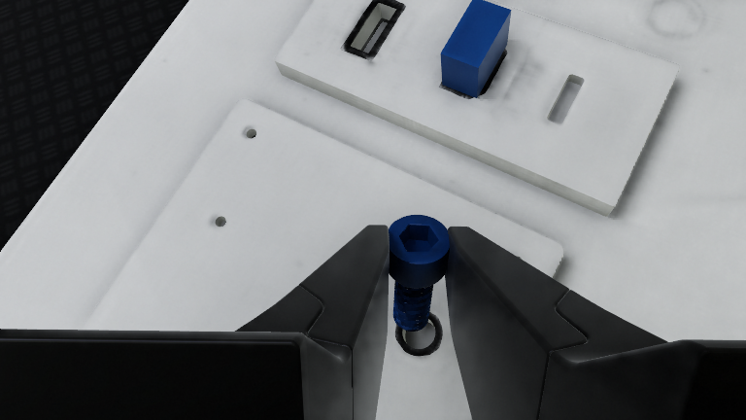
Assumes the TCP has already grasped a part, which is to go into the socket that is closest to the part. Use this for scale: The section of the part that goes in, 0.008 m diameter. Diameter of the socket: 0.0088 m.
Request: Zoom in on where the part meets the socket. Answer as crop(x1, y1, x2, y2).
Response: crop(330, 240, 500, 410)
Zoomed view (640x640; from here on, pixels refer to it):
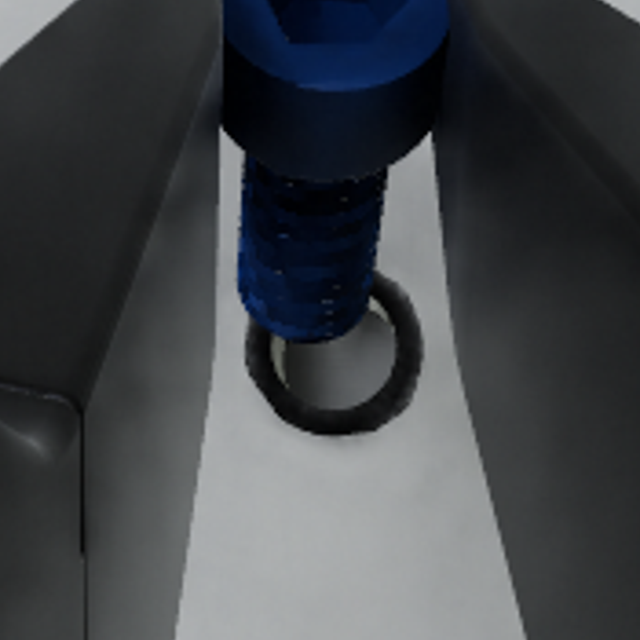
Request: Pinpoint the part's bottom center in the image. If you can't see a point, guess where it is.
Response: (303, 288)
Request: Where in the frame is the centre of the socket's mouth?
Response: (333, 345)
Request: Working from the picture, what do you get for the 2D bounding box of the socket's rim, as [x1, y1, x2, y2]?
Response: [271, 282, 396, 409]
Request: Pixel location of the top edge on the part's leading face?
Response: (300, 231)
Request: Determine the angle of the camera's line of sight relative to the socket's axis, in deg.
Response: 9
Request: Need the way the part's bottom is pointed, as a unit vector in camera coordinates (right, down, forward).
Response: [0.00, 0.68, 0.73]
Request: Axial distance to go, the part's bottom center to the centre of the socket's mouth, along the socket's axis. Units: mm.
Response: Can't tell exactly from nearly end-on: about 19 to 35 mm. A side view would settle it.
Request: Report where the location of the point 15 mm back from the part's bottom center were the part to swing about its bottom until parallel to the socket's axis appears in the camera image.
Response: (279, 243)
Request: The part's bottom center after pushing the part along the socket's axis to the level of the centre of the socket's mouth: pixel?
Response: (330, 341)
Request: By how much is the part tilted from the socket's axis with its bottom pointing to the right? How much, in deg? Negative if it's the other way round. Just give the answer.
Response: -8
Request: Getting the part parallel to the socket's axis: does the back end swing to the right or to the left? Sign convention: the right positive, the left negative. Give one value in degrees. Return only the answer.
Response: -8
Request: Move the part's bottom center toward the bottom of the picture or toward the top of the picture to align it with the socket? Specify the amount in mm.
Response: 0 mm
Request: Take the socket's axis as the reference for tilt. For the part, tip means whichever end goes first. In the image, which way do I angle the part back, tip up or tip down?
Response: Tip up
